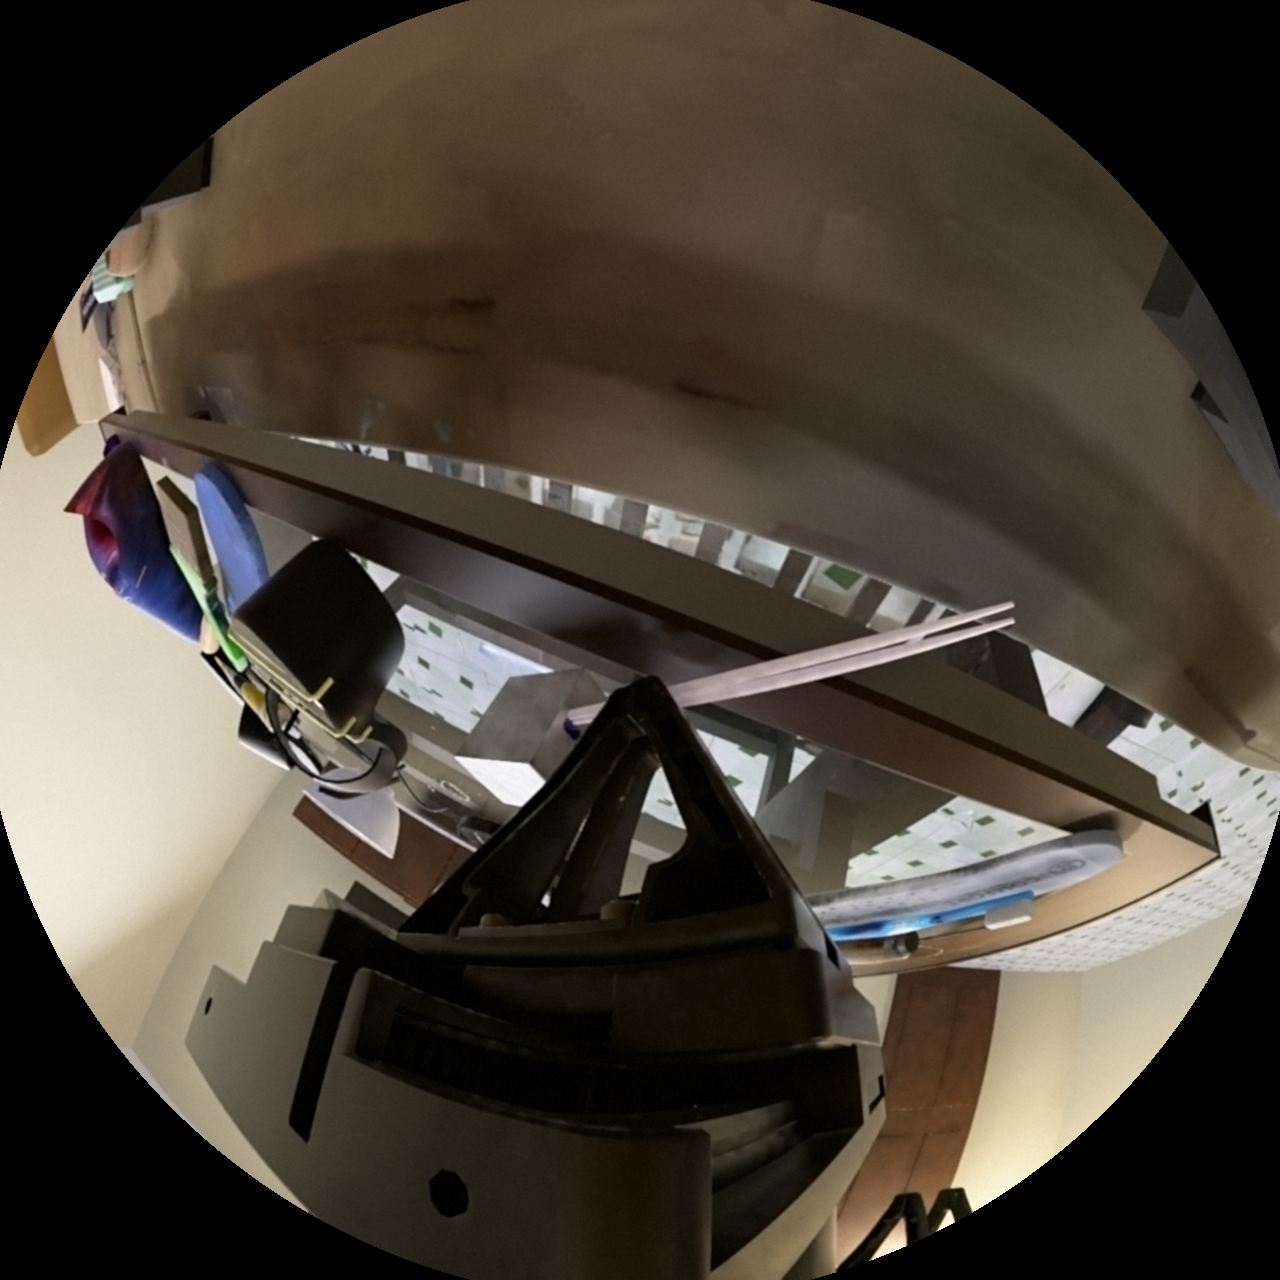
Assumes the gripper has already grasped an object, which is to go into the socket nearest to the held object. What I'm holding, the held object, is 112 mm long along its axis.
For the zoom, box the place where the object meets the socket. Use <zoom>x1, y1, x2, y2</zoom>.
<zoom>530, 660, 630, 760</zoom>
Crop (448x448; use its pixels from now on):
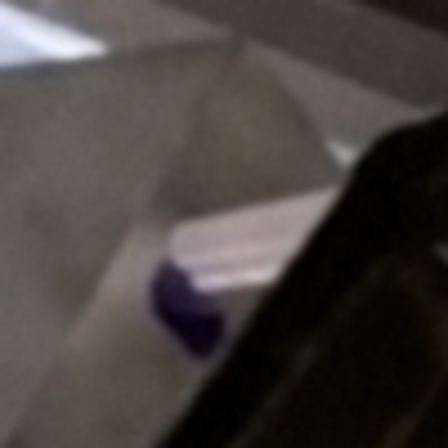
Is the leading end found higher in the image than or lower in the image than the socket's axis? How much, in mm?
3.4 mm higher
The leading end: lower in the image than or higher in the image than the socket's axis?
higher
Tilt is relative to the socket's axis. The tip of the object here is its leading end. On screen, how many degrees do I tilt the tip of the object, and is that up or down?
7°, up
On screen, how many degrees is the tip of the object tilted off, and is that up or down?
7°, down
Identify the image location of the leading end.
(195, 257)
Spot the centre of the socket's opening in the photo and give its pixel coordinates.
(189, 312)
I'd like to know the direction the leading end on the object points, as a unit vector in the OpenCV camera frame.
[-0.83, 0.24, 0.50]
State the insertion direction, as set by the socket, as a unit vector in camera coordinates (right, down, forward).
[-0.82, 0.13, 0.56]
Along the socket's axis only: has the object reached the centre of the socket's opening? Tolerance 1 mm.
yes
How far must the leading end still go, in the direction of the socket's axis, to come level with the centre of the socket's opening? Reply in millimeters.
0.8 mm
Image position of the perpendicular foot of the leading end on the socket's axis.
(198, 312)
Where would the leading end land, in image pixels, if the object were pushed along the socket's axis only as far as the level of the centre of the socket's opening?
(185, 258)
